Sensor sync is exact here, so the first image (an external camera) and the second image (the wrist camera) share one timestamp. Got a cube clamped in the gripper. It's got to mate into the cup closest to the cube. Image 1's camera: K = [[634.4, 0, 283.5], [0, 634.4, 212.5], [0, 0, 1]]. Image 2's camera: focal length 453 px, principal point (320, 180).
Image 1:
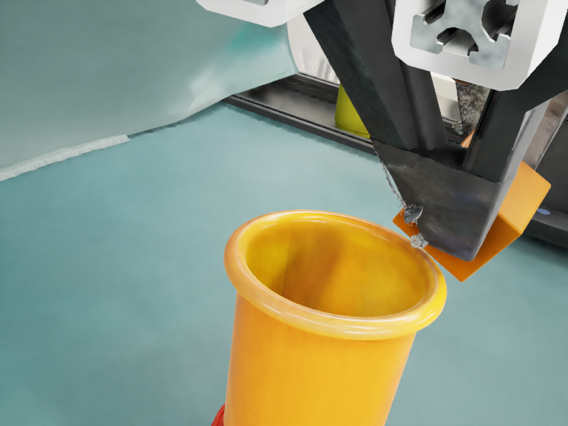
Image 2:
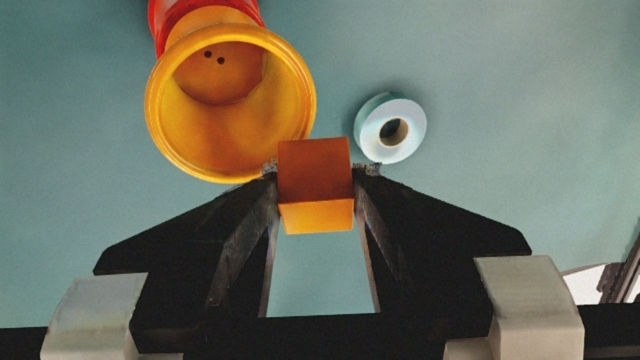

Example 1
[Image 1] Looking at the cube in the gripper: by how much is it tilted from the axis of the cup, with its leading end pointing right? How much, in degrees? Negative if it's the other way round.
-20.1

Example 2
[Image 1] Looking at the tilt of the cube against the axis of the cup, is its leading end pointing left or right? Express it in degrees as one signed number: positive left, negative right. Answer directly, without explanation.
+20.1

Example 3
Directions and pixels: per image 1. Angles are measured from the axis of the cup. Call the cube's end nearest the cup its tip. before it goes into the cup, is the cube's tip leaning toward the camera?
no

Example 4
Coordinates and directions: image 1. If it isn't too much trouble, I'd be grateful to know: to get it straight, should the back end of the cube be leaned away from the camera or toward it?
Away

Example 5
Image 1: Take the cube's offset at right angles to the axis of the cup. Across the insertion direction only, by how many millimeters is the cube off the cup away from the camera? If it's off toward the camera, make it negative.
+17.6 mm

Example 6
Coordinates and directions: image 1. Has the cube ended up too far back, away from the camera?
Yes
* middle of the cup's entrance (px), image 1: (336, 257)
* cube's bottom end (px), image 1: (444, 228)
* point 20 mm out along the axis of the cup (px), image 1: (351, 190)
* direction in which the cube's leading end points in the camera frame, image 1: [-0.37, 0.55, 0.75]
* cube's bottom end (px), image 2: (314, 157)
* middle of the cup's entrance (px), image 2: (235, 112)
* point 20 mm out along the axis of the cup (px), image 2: (243, 138)
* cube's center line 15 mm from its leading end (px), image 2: (316, 193)
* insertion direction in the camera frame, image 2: [-0.27, -0.53, 0.81]
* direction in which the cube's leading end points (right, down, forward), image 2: [-0.05, -0.86, 0.50]
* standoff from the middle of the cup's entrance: 8.0 mm
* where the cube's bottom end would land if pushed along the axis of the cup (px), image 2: (308, 147)
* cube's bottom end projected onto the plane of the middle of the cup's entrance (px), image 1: (436, 253)

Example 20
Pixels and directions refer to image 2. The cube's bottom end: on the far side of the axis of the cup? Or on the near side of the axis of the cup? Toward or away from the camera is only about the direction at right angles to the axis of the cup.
far side

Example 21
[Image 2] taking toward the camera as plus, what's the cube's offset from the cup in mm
-24.8 mm

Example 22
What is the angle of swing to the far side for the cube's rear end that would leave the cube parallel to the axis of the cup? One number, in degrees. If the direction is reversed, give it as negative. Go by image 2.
-22.7
